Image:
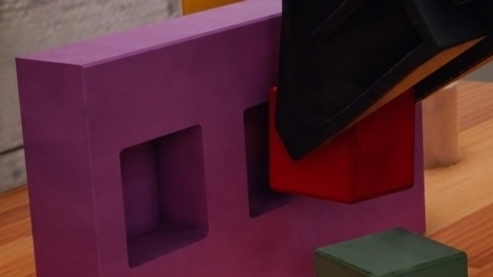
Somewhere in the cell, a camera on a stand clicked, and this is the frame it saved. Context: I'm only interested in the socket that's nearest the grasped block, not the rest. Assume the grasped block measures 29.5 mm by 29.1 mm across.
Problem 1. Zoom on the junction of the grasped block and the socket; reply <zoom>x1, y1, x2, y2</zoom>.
<zoom>170, 0, 440, 270</zoom>
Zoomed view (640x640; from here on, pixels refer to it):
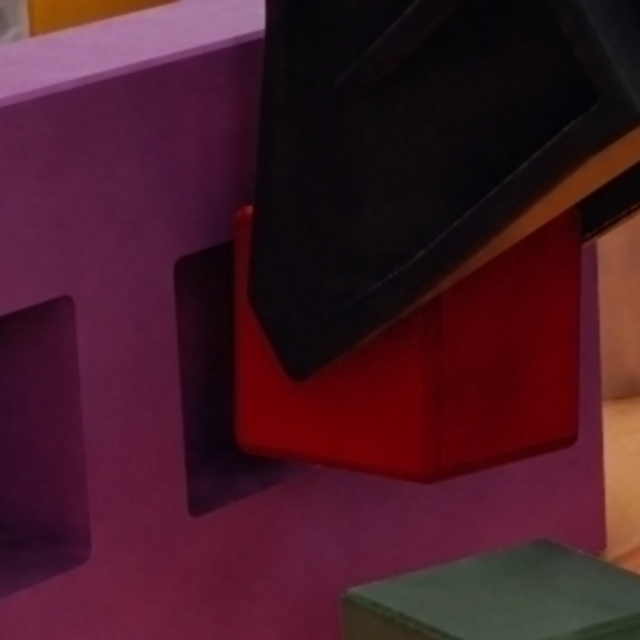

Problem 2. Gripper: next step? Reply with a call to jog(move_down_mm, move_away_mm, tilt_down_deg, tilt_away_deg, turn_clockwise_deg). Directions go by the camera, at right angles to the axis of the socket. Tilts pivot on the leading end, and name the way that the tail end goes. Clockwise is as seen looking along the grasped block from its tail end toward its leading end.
jog(6.2, -3.4, 0, 2, -5)
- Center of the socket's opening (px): [264, 360]
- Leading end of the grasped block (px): [308, 314]
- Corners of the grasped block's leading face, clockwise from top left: [228, 206], [384, 181], [384, 416], [229, 452]
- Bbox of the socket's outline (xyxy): [172, 205, 349, 521]
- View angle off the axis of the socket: 52 degrees
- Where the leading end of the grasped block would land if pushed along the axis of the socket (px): [288, 311]
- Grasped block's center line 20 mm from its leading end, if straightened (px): [444, 333]
